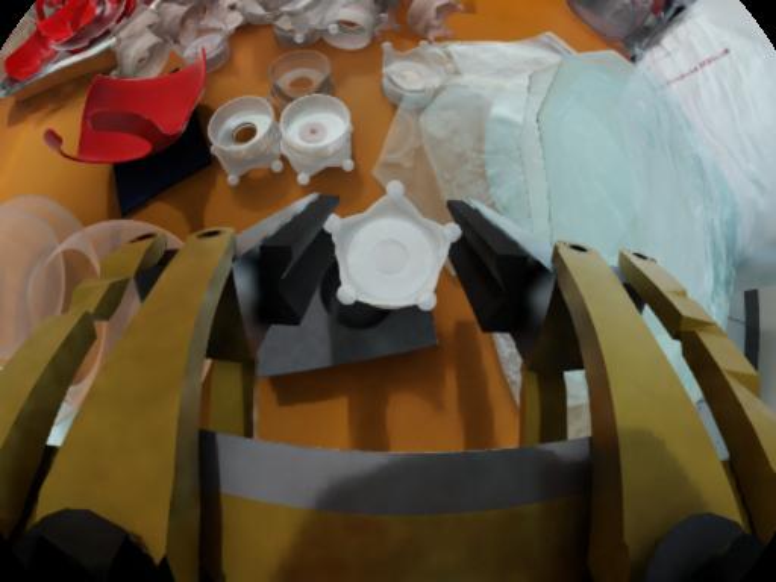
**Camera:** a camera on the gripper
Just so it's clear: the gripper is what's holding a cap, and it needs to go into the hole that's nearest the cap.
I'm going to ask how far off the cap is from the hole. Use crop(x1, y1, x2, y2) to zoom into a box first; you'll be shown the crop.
crop(230, 160, 460, 390)
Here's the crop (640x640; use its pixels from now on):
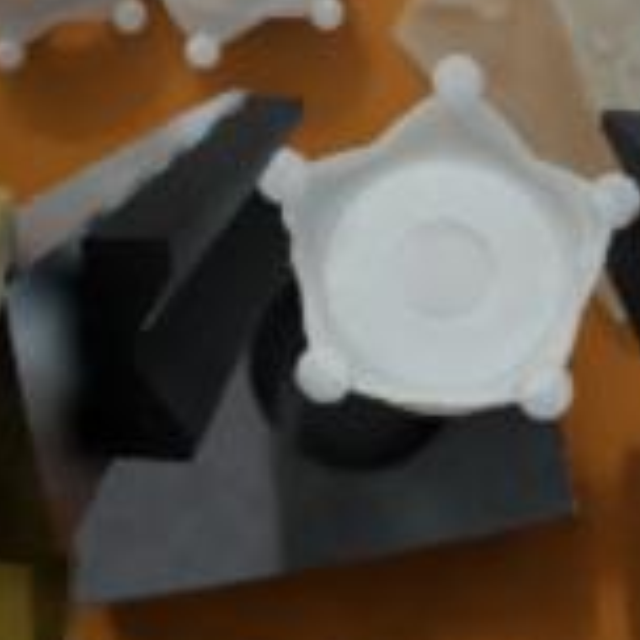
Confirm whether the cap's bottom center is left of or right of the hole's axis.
right
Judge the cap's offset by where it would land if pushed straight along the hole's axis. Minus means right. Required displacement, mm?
12.2 mm
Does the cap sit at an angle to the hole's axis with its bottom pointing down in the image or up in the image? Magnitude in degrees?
5 deg down
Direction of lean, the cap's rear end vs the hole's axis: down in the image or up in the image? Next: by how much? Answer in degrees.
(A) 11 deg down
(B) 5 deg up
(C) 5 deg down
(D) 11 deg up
B
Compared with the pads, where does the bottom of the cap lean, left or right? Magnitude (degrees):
0 deg
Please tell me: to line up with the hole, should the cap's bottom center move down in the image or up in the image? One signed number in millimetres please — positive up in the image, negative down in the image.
-8.5
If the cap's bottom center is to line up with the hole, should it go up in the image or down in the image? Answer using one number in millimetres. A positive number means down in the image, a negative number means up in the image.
8.5
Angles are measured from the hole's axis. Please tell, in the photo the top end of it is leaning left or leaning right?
left
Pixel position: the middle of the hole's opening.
[362, 356]
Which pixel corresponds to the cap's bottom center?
[442, 298]
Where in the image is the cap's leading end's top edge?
[442, 188]
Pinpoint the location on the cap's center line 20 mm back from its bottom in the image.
[444, 258]
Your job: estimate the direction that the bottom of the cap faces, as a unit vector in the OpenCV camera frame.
[-0.01, 0.21, 0.98]
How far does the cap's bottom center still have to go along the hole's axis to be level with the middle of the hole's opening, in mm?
Unclear from nearly end-on: about 4 to 20 mm. A side view would settle it.
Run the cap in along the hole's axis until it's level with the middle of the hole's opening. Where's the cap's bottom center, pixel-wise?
[432, 309]
